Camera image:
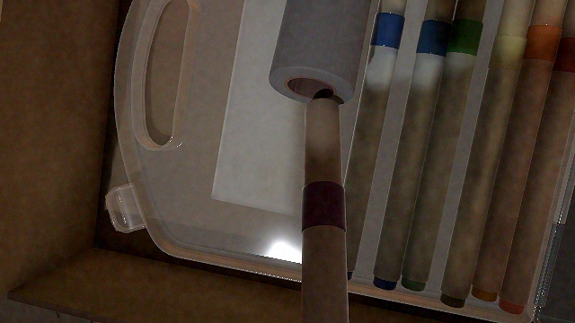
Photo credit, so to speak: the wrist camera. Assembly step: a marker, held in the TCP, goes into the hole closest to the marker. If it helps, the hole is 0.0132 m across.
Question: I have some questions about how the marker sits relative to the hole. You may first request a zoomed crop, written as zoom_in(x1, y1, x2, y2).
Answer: zoom_in(200, 40, 420, 260)
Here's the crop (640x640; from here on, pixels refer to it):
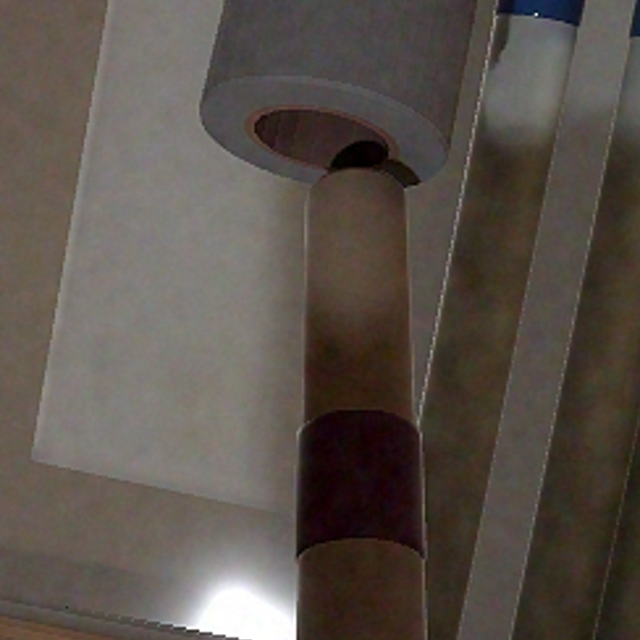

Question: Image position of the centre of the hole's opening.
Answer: x=321, y=140

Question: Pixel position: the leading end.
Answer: x=355, y=193

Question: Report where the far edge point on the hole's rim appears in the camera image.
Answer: x=317, y=166

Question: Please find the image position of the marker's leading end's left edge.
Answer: x=305, y=190

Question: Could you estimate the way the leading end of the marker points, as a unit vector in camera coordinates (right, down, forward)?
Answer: [0.03, -0.87, 0.50]

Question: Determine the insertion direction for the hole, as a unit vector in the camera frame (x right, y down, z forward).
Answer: [0.20, -0.95, 0.24]

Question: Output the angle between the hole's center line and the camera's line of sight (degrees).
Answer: 67

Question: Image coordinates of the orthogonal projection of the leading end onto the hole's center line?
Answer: x=313, y=178

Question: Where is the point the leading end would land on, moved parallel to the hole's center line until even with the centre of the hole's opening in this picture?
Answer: x=363, y=155

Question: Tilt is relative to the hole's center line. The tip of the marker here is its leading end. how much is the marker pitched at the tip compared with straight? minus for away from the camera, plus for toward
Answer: -16°

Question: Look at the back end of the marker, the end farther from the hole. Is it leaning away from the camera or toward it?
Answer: Toward it

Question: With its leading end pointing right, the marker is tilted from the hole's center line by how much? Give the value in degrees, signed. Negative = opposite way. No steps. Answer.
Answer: -10

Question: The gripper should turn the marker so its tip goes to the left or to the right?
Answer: So the tip goes to the right.

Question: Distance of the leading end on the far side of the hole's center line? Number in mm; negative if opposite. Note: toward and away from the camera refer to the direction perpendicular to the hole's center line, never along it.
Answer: 2

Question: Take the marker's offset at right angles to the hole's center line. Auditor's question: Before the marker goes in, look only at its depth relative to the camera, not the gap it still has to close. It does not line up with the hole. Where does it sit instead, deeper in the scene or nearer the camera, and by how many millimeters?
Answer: Deeper in the scene, 2 mm
